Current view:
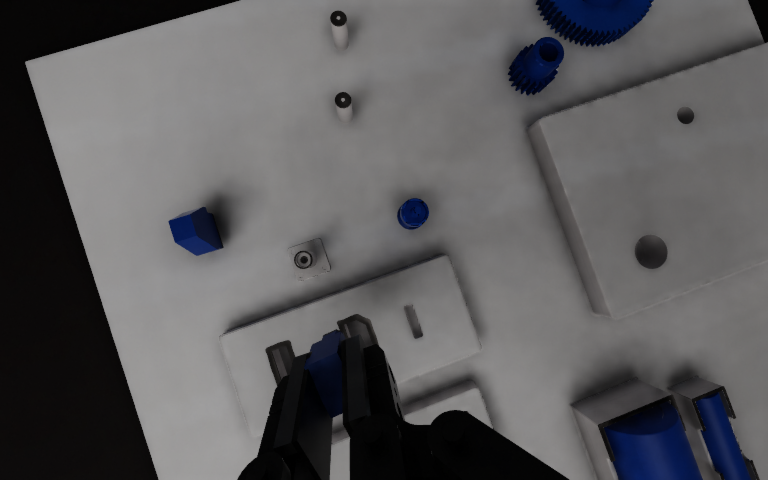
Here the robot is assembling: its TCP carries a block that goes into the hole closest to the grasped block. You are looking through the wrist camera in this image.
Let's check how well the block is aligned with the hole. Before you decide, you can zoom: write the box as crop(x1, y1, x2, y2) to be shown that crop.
crop(300, 300, 410, 410)
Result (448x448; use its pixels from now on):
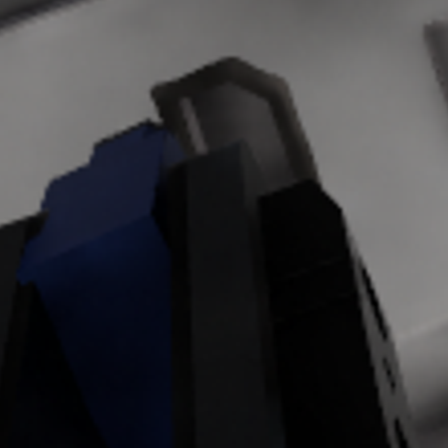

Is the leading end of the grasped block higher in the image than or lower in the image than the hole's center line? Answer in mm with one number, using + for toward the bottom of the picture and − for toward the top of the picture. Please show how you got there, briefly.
Leading end at (165, 196), hole at (243, 162)
Gap along the axis ≈ 21.0 mm
Pushed straight in, it lands at (178, 146)
Its miss has a component of 17.0 px toward the top of the picture
Scale that way ≈ 8.64 px/mm
Offset = 17.0 / 8.64 = 2.0 mm
Answer: -2.0

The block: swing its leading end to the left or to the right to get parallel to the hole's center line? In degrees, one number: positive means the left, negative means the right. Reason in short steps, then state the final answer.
Leading end at (165, 196)
20 mm back along its center line: (146, 307)
If it were straight, that would be at (147, 260)
The difference has a component of 1.2 px to the left
At about 11.65 px/mm, that's 1.2 / 11.65 = 0.1 mm
Its tail end leans asin(0.1 / 20) = 0° that way
Answer: 0

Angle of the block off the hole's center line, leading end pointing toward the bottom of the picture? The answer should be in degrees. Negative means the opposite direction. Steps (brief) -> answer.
Leading end at (165, 196)
20 mm back along its center line: (146, 307)
If it were straight, that would be at (147, 260)
The difference has a component of 48.0 px toward the bottom of the picture
At about 11.8 px/mm, that's 48.0 / 11.8 = 4.1 mm
Its tail end leans asin(4.1 / 20) = 12° that way, so its leading end points toward the top of the picture
Answer: -12

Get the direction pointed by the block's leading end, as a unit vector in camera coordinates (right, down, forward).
[-0.05, -0.15, 0.99]

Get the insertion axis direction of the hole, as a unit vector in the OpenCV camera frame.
[-0.06, 0.05, 1.00]

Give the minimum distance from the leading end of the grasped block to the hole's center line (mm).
7.8
